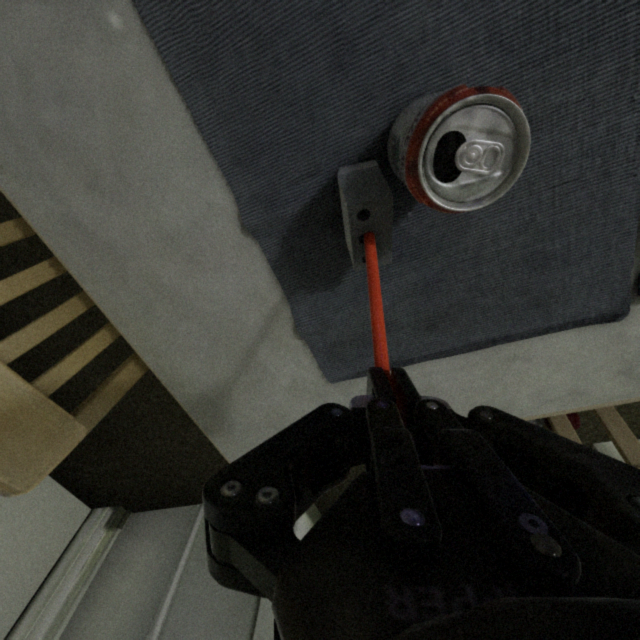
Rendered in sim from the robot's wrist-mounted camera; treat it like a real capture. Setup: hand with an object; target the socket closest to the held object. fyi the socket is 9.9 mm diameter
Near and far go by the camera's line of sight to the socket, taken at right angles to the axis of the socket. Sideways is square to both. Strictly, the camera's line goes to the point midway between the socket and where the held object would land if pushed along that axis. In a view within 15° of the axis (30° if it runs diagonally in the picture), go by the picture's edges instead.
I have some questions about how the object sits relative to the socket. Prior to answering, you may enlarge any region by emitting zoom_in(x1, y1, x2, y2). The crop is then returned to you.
zoom_in(320, 190, 420, 290)
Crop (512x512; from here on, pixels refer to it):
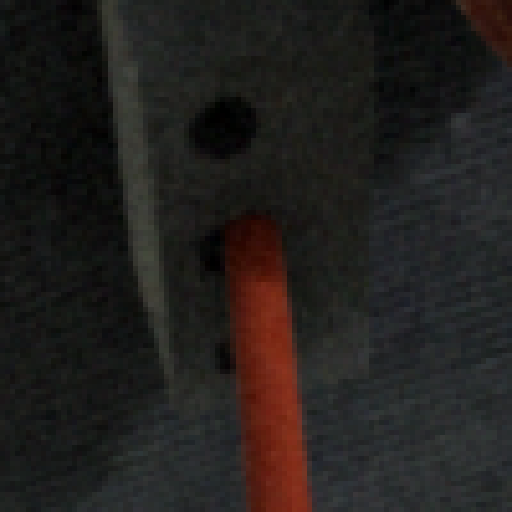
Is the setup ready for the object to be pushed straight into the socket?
No. Swing the object's back end 9° right, pivoting on its leading end. Shift the object 4 mm left and 2 mm away from the camera. Then guide it straight in.
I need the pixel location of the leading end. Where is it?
[251, 232]
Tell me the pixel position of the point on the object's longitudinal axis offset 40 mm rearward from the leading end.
[271, 432]
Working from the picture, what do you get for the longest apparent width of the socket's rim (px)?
68 px
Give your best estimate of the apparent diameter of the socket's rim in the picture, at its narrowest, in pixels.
50 px
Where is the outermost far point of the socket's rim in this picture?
[239, 272]
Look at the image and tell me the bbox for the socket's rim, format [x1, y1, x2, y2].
[199, 222, 263, 275]
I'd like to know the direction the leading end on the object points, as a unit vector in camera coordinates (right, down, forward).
[0.02, -0.82, 0.57]
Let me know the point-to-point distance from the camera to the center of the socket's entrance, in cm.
25.7 cm
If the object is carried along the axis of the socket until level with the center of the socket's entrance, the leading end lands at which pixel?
[250, 229]
